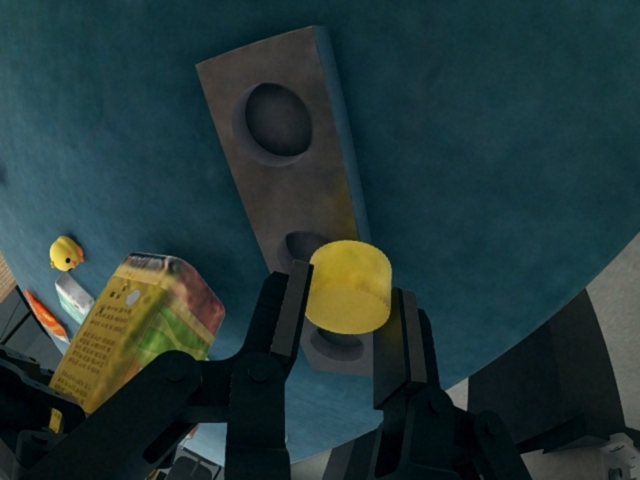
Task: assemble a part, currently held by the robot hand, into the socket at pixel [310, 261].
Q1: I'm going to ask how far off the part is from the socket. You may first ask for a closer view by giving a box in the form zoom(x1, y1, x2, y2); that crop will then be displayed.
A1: zoom(170, 70, 510, 410)
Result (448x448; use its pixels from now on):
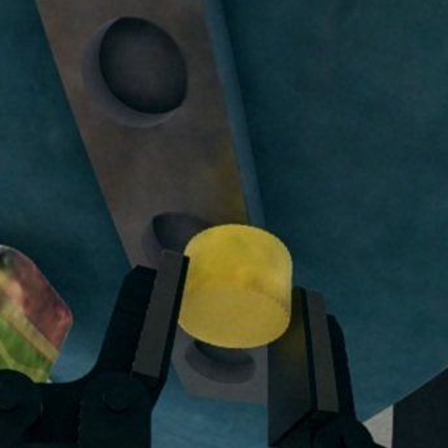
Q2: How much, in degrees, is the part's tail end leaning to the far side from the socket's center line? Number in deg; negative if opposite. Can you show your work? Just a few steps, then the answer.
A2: Leading end at [237, 262]
10 mm back along its center line: [234, 290]
If it were straight, that would be at [229, 286]
The difference has a component of 2.4 px to the far side
At about 2.64 px/mm, that's 2.4 / 2.64 = 0.9 mm
Its tail end leans asin(0.9 / 10) = 5° that way, so its leading end points to the near side
=> 5
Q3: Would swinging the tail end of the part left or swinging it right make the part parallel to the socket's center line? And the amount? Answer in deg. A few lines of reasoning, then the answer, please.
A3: Leading end at [237, 262]
10 mm back along its center line: [234, 290]
If it were straight, that would be at [229, 286]
The difference has a component of 7.0 px right
At about 3.8 px/mm, that's 7.0 / 3.8 = 1.8 mm
Its tail end leans asin(1.8 / 10) = 10° that way, so its leading end points left
=> 10 degrees left
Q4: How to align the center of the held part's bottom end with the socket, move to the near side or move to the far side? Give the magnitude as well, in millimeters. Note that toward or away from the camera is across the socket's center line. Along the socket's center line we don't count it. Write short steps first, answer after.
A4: Leading end at [237, 262], socket at [185, 251]
Gap along the axis ≈ 12.1 mm
Pushed straight in, it lands at [246, 236]
Its miss has a component of 39.1 px to the near side
Scale that way ≈ 2.39 px/mm
Offset = 39.1 / 2.39 = 16.4 mm
=> 16.4 mm to the far side
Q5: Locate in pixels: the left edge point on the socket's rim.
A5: [141, 232]
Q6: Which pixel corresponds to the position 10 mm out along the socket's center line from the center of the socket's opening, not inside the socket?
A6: [174, 271]
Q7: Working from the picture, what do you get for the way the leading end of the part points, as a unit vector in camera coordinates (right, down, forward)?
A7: [0.15, -0.70, 0.70]
